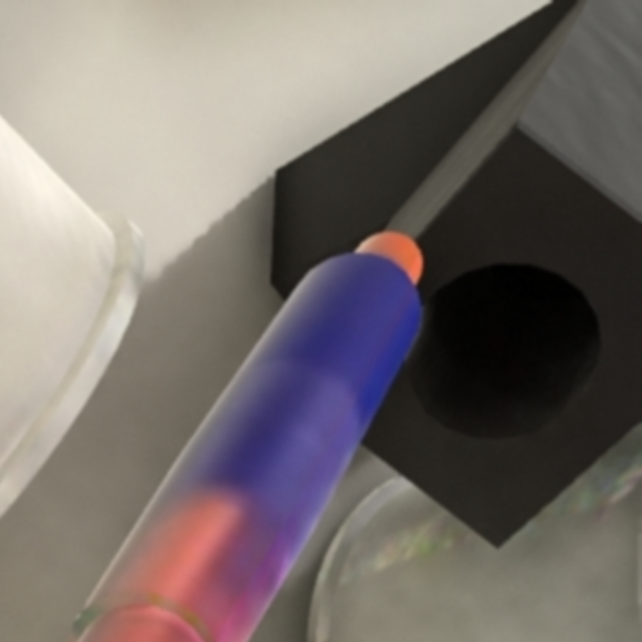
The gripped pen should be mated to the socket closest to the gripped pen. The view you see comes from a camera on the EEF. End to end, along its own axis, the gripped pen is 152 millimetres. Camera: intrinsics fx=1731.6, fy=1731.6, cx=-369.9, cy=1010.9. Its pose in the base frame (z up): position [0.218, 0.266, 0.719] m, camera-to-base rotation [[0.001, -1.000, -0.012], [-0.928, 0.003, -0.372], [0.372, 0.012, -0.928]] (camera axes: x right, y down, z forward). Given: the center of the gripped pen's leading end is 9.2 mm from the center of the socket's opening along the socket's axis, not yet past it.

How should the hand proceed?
Shift the gripped pen 12 mm right and 8 mm to the far side. Then push it straight in.
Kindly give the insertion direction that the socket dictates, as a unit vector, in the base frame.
[0.64, -0.68, -0.35]
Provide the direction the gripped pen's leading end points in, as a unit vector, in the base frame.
[0.64, -0.68, -0.36]
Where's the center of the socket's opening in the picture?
(499, 354)
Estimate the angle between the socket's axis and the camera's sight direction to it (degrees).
25°
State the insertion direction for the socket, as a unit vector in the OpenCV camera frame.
[0.50, -0.65, 0.57]
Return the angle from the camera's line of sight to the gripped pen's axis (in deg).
23°
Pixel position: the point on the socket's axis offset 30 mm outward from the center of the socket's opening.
(418, 520)
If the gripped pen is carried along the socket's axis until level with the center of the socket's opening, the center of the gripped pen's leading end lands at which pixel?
(417, 216)
